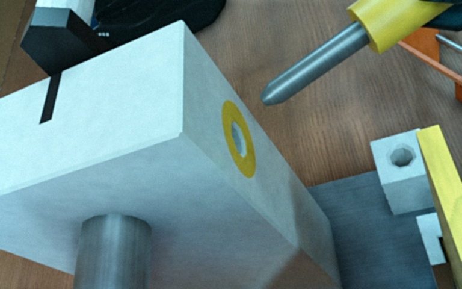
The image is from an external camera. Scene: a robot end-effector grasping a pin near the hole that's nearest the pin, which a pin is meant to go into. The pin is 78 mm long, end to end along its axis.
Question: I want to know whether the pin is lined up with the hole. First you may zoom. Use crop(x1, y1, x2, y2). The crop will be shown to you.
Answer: crop(180, 40, 350, 210)
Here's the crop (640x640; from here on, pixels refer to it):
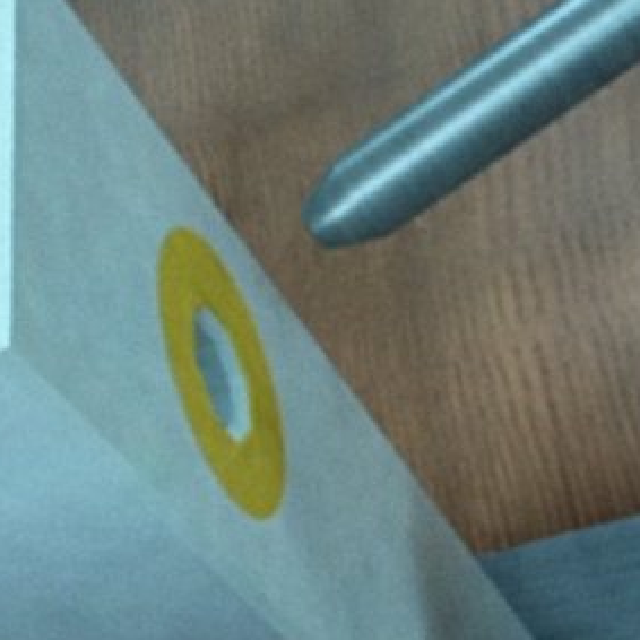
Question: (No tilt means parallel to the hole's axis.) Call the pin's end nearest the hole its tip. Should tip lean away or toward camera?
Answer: away
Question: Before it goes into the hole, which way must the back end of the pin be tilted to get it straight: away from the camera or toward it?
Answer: The back end must be tilted 6° toward the camera.
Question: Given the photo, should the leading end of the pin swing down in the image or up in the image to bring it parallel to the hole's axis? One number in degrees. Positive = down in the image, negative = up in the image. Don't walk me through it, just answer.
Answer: -16
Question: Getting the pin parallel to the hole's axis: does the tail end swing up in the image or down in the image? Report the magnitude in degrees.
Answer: 16° down
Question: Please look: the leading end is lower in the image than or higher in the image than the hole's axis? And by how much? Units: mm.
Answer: 9 mm higher
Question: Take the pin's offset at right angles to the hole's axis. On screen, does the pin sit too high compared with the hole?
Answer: Yes
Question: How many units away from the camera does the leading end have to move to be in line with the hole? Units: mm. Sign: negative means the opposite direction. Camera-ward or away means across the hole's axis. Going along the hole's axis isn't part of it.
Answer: -2
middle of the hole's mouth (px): (224, 372)
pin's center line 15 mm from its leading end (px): (461, 127)
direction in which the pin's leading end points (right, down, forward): [-0.80, 0.55, 0.22]
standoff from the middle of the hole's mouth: 10 mm
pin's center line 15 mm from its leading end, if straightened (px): (482, 173)
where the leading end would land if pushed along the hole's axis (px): (200, 269)
